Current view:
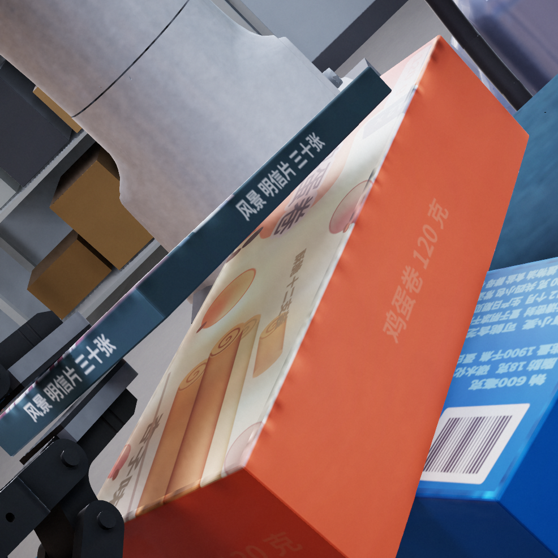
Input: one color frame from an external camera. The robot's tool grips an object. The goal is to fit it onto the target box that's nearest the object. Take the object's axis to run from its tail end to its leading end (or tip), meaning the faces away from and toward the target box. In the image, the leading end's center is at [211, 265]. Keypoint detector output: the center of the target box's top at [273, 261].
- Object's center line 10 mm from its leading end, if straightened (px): [189, 244]

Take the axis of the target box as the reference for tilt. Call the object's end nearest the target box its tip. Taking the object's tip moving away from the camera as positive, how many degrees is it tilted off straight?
-13°

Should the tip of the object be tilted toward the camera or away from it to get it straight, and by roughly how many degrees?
Away from the camera, 13°
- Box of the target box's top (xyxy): [66, 32, 440, 548]
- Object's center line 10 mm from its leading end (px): [190, 242]
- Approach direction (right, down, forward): [0.69, 0.66, 0.29]
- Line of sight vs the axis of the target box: 74 degrees

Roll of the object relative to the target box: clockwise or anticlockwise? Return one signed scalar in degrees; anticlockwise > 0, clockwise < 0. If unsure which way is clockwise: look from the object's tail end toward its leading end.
0

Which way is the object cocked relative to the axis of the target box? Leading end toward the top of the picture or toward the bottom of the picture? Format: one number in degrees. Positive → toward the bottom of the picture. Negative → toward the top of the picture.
3

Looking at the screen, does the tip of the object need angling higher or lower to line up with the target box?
Higher

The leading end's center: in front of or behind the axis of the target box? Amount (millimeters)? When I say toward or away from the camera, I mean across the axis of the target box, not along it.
In front, 27 mm

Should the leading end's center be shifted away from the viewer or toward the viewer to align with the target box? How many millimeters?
Away, 27 mm

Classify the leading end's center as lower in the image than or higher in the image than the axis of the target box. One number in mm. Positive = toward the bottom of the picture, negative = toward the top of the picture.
15

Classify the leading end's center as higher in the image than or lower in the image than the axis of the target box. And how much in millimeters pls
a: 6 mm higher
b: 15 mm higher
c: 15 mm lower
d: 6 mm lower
c
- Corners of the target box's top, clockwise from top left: [293, 136], [440, 32], [242, 466], [66, 548]
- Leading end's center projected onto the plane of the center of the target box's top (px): [260, 310]
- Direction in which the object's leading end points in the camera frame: [0.69, 0.72, 0.07]
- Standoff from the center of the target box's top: 23 mm
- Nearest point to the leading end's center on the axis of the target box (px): [228, 218]
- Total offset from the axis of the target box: 31 mm
